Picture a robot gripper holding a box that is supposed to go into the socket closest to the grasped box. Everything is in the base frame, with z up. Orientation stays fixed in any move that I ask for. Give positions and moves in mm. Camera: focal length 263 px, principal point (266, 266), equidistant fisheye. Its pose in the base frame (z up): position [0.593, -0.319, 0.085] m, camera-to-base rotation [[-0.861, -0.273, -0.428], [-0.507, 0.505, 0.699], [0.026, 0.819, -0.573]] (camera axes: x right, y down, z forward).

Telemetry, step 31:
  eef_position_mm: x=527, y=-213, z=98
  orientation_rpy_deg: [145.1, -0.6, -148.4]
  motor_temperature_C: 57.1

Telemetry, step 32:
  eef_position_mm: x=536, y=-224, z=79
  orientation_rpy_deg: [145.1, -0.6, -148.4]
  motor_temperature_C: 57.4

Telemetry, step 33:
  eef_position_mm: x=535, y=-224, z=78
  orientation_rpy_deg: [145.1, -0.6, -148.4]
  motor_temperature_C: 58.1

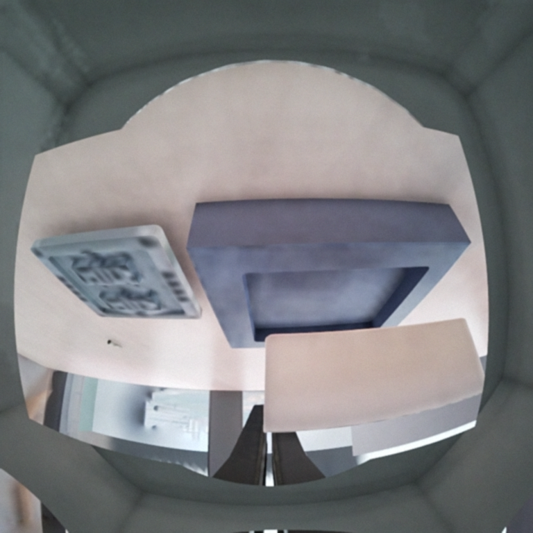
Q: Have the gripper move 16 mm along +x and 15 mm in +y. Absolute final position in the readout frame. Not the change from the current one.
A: x=551, y=-209, z=78

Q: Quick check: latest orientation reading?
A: [145.1, -0.6, -148.4]
